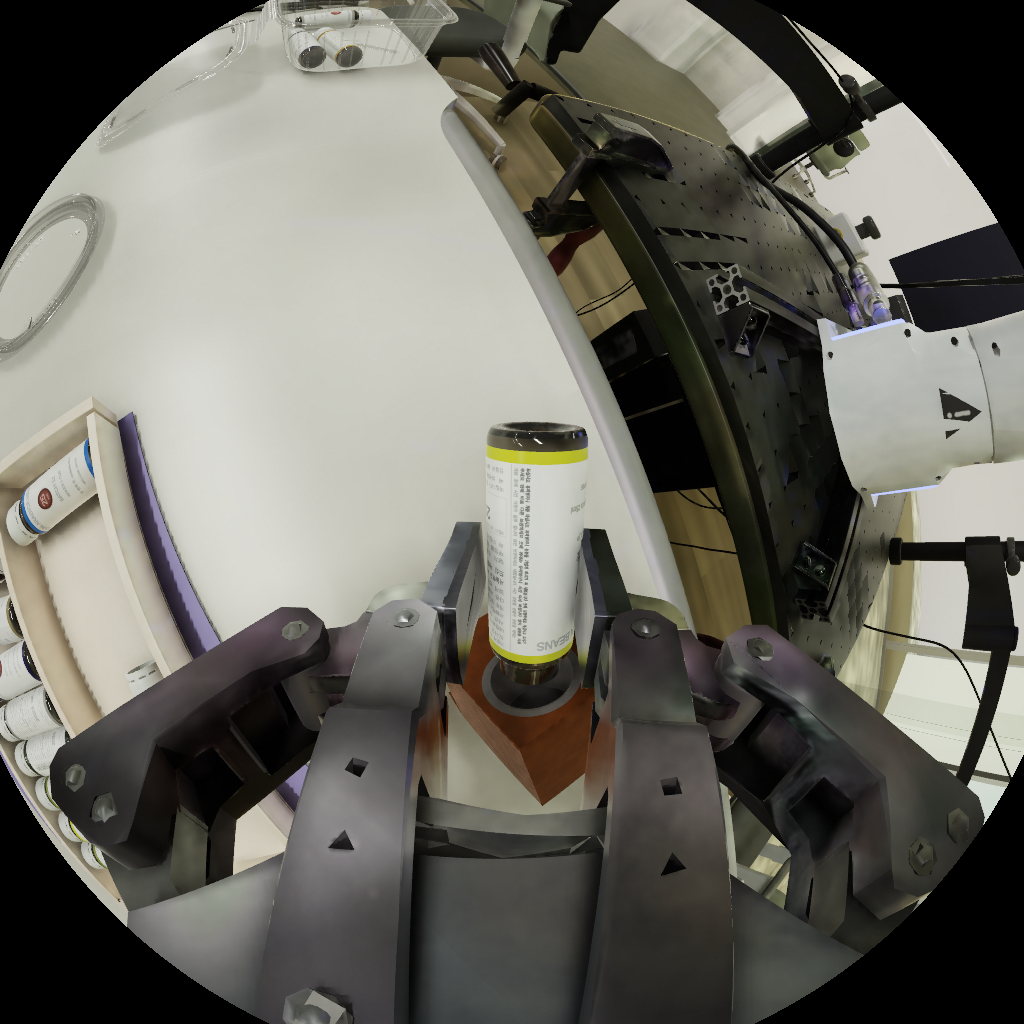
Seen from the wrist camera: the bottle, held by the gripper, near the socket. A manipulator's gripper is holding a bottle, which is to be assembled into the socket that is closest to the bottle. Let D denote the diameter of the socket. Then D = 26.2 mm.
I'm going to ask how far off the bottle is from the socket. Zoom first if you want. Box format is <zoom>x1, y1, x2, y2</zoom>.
<zoom>220, 320, 610, 710</zoom>
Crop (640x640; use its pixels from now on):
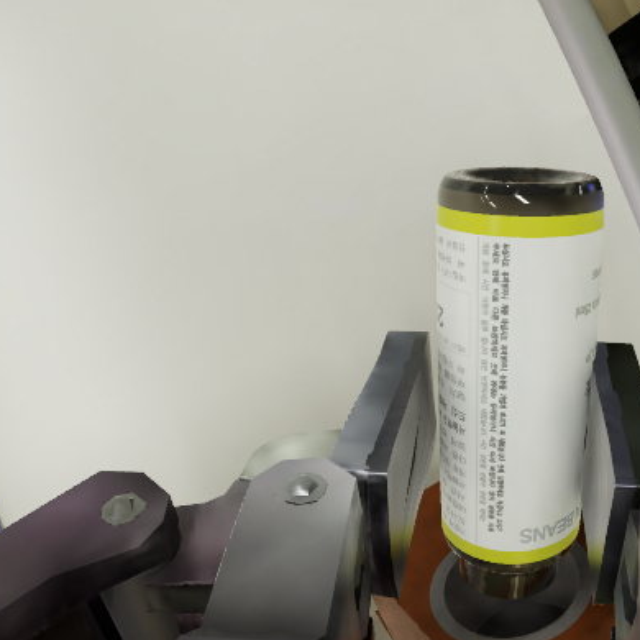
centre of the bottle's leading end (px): [508, 565]
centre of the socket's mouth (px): [510, 582]
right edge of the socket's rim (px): [577, 565]
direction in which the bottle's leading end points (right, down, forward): [-0.01, 0.95, 0.33]
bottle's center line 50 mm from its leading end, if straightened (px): [450, 330]
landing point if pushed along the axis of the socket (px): [513, 583]
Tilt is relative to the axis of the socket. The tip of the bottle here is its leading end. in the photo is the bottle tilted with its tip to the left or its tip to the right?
left
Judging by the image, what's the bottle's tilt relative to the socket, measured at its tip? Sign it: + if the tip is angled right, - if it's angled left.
-12°
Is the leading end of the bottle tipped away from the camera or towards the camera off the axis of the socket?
towards
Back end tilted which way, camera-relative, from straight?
Away from the camera.
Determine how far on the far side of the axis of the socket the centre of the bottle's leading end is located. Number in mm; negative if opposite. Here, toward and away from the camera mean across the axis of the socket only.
-0.3
